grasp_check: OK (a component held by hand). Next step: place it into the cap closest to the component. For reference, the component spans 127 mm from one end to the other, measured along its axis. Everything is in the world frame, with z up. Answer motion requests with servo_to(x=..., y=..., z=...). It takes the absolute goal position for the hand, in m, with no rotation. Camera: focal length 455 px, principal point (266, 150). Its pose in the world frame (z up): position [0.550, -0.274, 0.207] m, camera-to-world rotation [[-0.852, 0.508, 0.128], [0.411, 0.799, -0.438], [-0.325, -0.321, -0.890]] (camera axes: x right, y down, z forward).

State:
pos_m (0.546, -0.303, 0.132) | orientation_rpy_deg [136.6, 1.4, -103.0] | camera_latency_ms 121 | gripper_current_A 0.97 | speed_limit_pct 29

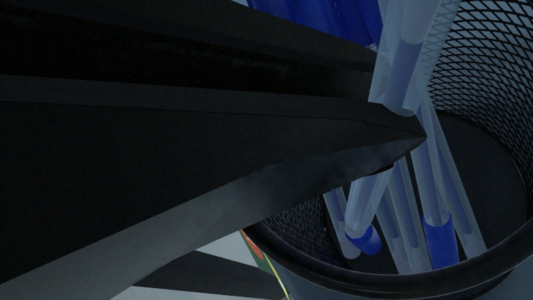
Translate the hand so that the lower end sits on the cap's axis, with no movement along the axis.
servo_to(x=0.543, y=-0.305, z=0.132)

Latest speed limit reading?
29%
